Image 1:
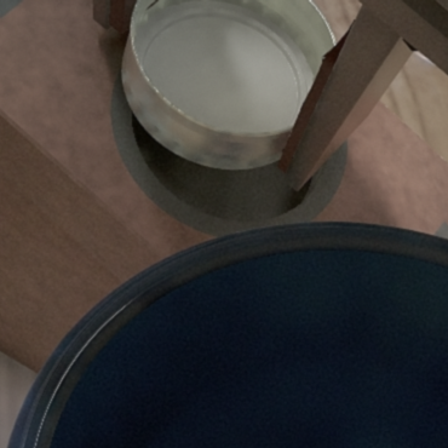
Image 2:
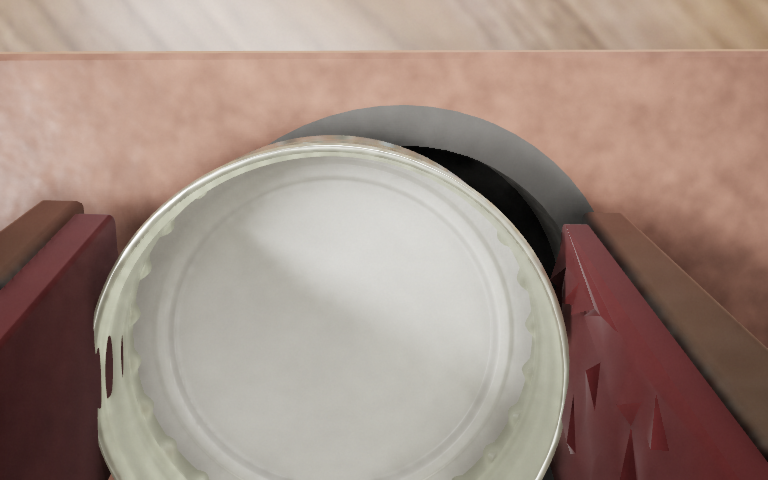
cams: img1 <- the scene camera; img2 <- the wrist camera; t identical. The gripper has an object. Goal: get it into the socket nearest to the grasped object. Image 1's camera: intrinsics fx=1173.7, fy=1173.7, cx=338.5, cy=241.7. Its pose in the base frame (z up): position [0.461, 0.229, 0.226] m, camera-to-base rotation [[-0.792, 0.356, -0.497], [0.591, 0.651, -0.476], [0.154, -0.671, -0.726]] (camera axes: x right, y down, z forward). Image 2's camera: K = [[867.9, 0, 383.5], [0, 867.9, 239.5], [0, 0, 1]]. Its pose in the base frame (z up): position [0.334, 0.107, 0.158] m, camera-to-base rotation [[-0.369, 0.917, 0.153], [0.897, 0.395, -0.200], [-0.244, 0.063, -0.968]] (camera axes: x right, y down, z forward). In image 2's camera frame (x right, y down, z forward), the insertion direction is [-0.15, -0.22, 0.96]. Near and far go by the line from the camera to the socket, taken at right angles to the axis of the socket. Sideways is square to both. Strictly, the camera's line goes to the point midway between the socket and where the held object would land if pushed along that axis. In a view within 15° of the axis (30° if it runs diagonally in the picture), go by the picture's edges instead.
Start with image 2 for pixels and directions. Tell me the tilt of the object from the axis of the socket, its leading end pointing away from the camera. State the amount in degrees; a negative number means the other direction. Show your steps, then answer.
Leading end at (334, 334)
10 mm back along its center line: (331, 370)
If it were straight, that would be at (345, 372)
The difference has a component of 7.1 px closer to the camera
At about 11.11 px/mm, that's 7.1 / 11.11 = 0.6 mm
Its tail end leans asin(0.6 / 10) = 3° that way, so its leading end points farther from the camera
Answer: 3
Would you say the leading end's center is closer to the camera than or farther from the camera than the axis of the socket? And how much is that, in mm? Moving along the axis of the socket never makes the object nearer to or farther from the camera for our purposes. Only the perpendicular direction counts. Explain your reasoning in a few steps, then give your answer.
Image 2: leading end at (334, 334), socket at (398, 342)
Image 1: leading end at (220, 84), socket at (233, 124)
Let g be the gap along the axis, d the offset away from image 2's camera, and s the offset to the right in image 2
s ≈ -5.5 mm
In image 2 it looks -3.4 mm out along the axis: 0.37 g + 0.93 d + 0.08 s = -3.4
In image 1 it looks 4.8 mm out along the axis: 0.53 g - 0.83 d + 0.18 s = 4.8
Solving: g = 3.7 mm, d = -4.6 mm
Answer: closer, 4.6 mm
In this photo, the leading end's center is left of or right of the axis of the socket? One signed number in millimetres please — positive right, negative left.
-5.5
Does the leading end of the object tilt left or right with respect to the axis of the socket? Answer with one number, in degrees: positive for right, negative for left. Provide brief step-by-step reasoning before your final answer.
Leading end at (334, 334)
10 mm back along its center line: (331, 370)
If it were straight, that would be at (345, 372)
The difference has a component of 12.0 px left
At about 11.94 px/mm, that's 12.0 / 11.94 = 1.0 mm
Its tail end leans asin(1.0 / 10) = 6° that way, so its leading end points right
Answer: 6
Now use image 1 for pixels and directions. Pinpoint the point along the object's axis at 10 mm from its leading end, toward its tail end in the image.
(233, 54)
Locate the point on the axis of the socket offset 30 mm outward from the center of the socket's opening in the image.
(287, 49)
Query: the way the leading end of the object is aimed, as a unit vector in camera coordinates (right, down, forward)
[-0.31, 0.44, 0.84]
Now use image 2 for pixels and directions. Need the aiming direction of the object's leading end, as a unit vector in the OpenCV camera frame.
[-0.03, -0.20, 0.98]
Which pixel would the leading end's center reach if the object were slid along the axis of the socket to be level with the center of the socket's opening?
(331, 322)
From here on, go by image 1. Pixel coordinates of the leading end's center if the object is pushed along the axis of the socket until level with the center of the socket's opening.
(215, 93)
